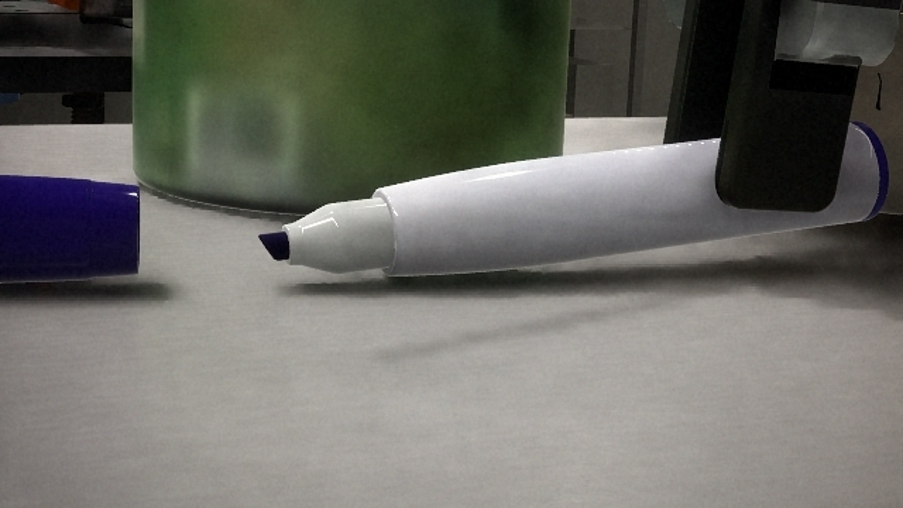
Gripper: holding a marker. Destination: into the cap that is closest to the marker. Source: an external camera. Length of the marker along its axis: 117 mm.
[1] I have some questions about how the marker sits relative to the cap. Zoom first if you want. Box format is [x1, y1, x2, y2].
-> [20, 0, 490, 470]
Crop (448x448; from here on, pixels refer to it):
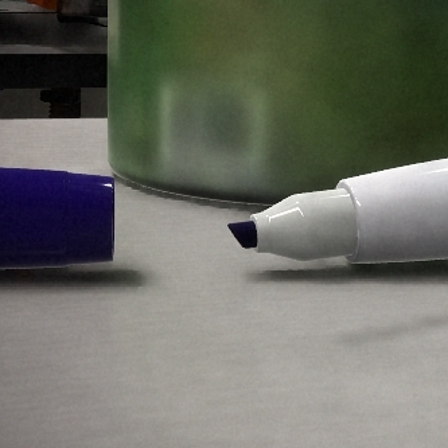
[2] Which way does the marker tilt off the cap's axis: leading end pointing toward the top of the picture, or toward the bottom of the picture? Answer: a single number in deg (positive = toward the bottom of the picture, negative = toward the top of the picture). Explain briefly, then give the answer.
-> Leading end at (227, 232)
30 mm back along its center line: (390, 211)
If it were straight, that would be at (398, 233)
The difference has a component of 22.1 px toward the top of the picture
At about 5.62 px/mm, that's 22.1 / 5.62 = 3.9 mm
Its back end leans asin(3.9 / 30) = 7° that way, so its leading end points toward the bottom of the picture
Answer: 7
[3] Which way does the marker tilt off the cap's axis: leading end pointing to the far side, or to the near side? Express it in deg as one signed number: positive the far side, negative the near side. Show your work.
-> If it were straight, the marker would be seen about 93° from end-on
It's seen about 103° from end-on
Its back end leans 103 - 93 = 10° to the far side, so its leading end points to the near side
Answer: -10
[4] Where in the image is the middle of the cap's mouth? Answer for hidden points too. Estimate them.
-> (113, 219)
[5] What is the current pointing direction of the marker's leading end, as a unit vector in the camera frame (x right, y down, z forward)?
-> [-0.93, 0.13, -0.33]
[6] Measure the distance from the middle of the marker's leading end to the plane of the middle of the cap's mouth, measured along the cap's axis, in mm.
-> 19.5
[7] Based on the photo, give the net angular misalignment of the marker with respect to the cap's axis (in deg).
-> 13
